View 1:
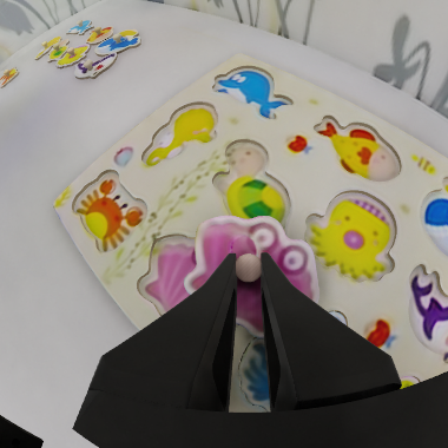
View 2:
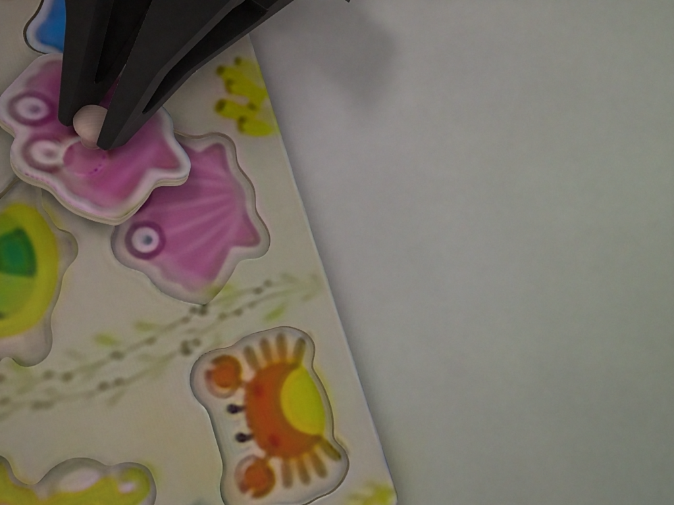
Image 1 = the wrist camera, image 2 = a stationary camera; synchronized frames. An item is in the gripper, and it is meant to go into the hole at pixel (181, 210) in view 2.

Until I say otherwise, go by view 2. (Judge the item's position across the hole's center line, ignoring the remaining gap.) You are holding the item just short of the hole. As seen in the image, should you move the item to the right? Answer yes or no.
Yes

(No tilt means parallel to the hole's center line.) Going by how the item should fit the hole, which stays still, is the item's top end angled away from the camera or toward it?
The top end is angled 17 degrees away from the camera.

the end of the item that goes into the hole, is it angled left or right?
left

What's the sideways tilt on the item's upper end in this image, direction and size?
Right, 11°

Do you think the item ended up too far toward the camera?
No

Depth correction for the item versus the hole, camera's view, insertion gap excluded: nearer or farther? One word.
nearer
